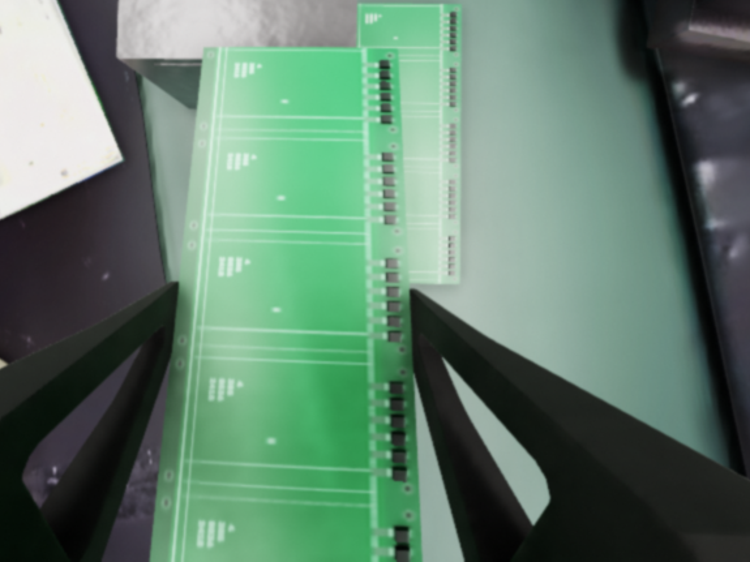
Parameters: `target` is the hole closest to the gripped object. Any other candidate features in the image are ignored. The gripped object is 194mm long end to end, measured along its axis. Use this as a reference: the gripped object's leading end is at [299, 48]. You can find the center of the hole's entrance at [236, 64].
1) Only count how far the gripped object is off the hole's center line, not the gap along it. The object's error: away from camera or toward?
Toward the camera.
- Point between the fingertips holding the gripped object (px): [292, 298]
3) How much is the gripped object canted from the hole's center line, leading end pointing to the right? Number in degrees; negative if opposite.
2
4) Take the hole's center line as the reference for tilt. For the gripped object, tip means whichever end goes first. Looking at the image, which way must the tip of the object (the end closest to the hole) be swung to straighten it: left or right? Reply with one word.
left
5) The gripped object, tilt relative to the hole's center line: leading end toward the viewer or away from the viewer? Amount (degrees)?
11 deg away
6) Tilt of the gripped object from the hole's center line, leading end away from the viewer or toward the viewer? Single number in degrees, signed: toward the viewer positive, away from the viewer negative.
-11
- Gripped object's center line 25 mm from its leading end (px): [298, 104]
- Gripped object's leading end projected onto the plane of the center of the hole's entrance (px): [299, 45]
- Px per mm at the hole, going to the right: 2.1
